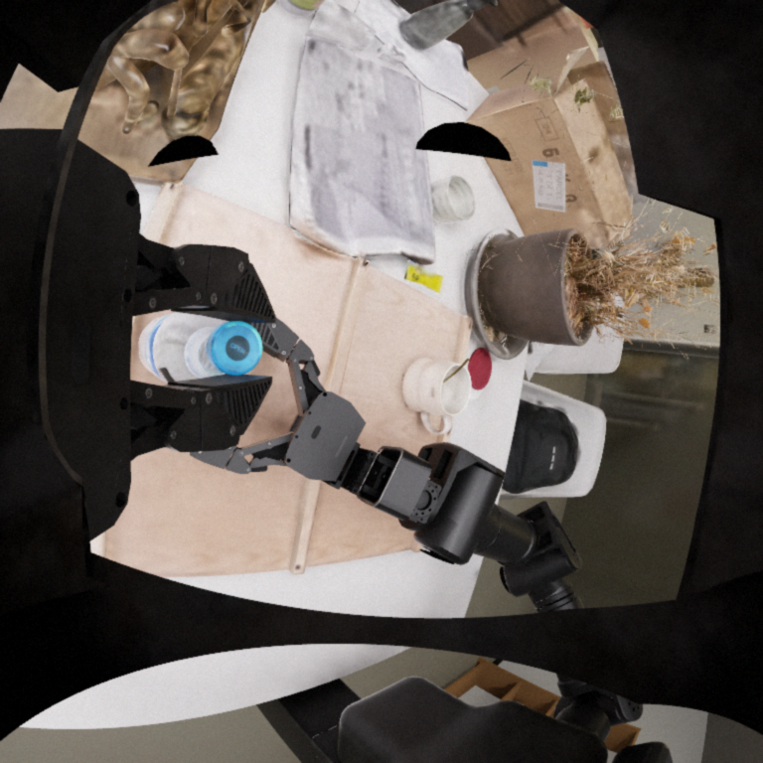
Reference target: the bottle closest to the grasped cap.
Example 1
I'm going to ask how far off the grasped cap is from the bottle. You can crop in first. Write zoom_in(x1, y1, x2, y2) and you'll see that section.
zoom_in(180, 290, 280, 390)
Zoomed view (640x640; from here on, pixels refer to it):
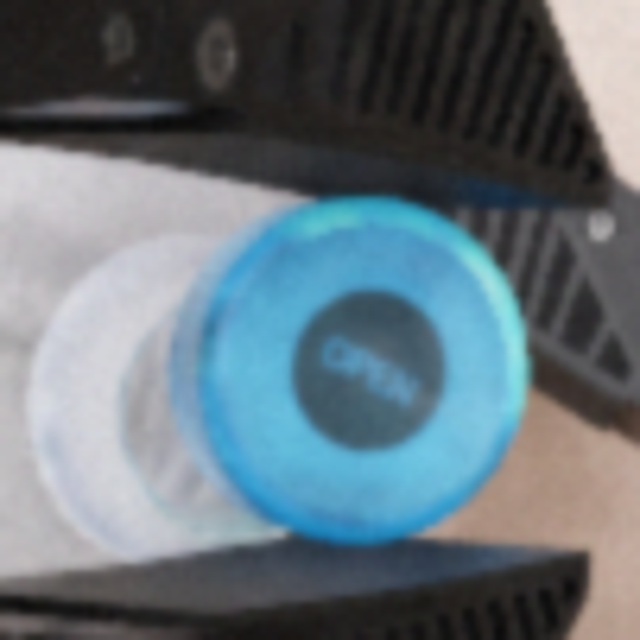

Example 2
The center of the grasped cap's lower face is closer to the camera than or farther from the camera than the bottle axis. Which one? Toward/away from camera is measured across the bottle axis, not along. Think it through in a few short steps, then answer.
Leading end at [328, 367], bottle at [234, 411]
Gap along the axis ≈ 3.9 mm
Pushed straight on, it lands at [315, 365]
Its miss has a component of 73.1 px farther from the camera
Scale that way ≈ 9.9 px/mm
Offset = 73.1 / 9.9 = 7.4 mm
=> farther

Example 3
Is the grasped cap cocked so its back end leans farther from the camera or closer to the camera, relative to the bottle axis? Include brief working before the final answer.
Leading end at [328, 367]
10 mm back along its center line: [351, 369]
If it were straight, that would be at [364, 370]
The difference has a component of 12.0 px closer to the camera
At about 10.33 px/mm, that's 12.0 / 10.33 = 1.2 mm
Its back end leans asin(1.2 / 10) = 7° that way, so its leading end points farther from the camera
=> closer

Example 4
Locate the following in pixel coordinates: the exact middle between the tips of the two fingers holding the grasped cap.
[461, 373]

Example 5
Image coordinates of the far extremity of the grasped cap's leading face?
[483, 388]

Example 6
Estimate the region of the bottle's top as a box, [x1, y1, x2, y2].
[108, 277, 357, 546]

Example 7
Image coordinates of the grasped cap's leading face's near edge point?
[168, 344]

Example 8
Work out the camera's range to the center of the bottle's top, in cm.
22.7 cm

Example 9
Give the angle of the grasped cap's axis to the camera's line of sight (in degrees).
13 deg

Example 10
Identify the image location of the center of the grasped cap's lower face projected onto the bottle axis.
[246, 413]

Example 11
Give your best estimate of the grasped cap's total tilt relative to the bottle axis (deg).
7 deg
